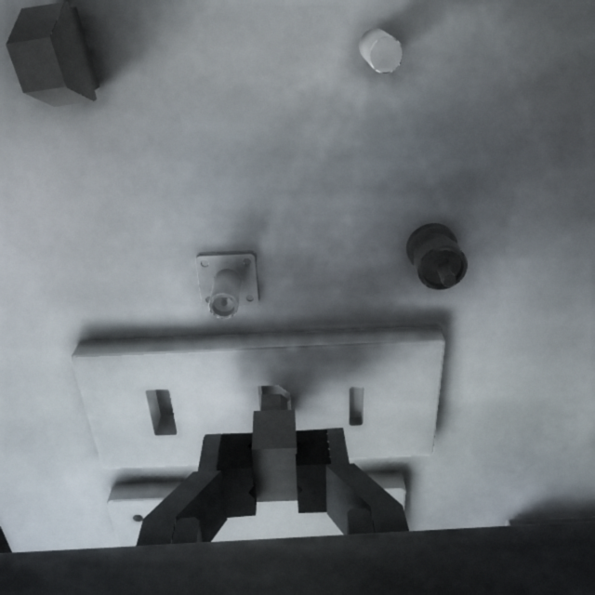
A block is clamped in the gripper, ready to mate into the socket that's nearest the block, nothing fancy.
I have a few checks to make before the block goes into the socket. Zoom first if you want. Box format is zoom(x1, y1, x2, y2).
zoom(200, 340, 340, 480)
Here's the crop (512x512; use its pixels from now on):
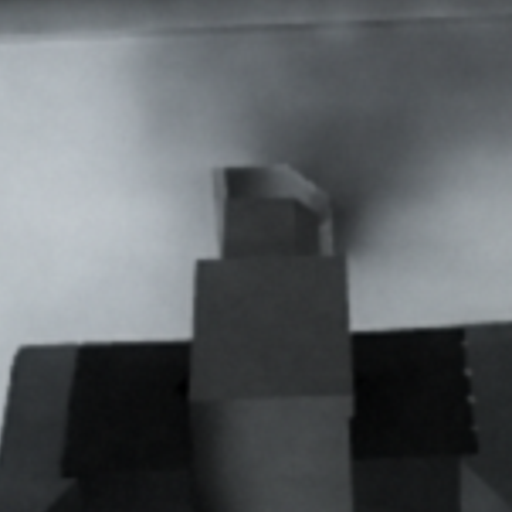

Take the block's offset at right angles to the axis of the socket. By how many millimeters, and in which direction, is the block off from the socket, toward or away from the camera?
1.5 mm toward the camera

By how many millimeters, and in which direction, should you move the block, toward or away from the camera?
1.5 mm away from the camera

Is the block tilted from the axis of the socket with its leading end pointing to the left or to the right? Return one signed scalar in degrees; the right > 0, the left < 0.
-0.9

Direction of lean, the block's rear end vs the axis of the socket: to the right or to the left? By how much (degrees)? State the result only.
right, 0.9°

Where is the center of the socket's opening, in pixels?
(274, 249)

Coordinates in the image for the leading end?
(274, 271)

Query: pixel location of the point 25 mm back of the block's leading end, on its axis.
(275, 489)

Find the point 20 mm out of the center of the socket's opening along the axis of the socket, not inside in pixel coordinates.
(271, 413)

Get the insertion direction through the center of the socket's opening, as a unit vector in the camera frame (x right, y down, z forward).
[-0.02, -0.50, 0.87]

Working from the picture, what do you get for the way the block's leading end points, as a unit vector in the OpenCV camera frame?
[-0.04, -0.50, 0.87]

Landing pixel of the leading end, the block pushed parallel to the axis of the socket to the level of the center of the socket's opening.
(275, 236)

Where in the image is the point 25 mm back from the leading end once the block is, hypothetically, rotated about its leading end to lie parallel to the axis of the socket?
(270, 489)

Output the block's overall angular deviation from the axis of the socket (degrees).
0.9°
